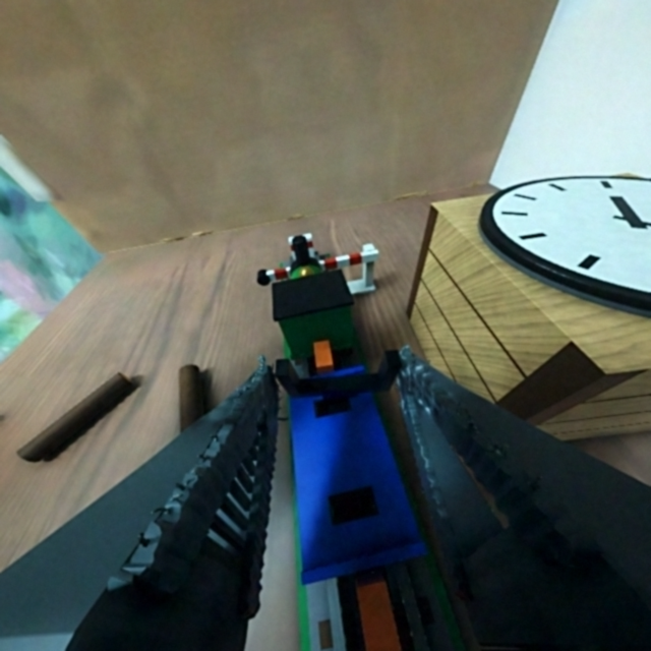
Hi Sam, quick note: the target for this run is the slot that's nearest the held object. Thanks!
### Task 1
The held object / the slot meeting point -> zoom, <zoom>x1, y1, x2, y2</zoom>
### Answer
<zoom>270, 330, 380, 440</zoom>
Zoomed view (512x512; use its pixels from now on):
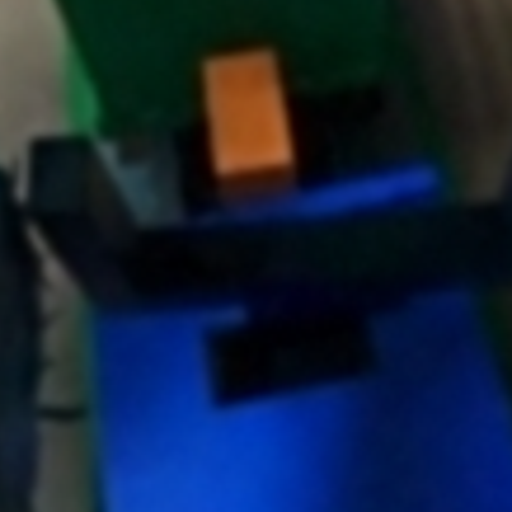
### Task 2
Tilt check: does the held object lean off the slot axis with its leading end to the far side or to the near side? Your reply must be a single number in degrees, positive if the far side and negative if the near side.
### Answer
7
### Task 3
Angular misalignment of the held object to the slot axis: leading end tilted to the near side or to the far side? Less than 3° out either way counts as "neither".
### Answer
far side
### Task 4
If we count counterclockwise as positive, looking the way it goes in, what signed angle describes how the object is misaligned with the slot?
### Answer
-8°
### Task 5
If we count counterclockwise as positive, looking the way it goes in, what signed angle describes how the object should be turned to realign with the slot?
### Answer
8°
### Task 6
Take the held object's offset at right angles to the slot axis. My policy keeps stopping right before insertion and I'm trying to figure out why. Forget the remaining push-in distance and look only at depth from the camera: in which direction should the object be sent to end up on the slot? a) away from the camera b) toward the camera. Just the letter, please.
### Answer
a
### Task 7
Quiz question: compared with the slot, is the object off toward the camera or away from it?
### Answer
Toward it
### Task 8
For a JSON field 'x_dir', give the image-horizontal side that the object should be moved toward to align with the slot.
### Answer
left
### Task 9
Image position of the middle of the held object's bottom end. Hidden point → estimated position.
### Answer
[325, 291]
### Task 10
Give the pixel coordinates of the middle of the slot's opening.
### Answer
[288, 350]
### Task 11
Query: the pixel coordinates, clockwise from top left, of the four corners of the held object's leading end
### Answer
[248, 268], [397, 257], [404, 314], [251, 326]
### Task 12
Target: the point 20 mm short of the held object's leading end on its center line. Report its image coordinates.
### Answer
[319, 237]
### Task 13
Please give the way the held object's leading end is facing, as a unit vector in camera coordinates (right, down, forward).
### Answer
[0.08, 0.55, 0.83]
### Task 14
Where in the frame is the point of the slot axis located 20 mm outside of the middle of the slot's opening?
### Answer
[274, 292]
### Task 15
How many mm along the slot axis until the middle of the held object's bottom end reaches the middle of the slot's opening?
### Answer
19.7 mm
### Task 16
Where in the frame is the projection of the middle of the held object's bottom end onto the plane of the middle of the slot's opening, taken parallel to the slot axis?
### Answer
[333, 348]
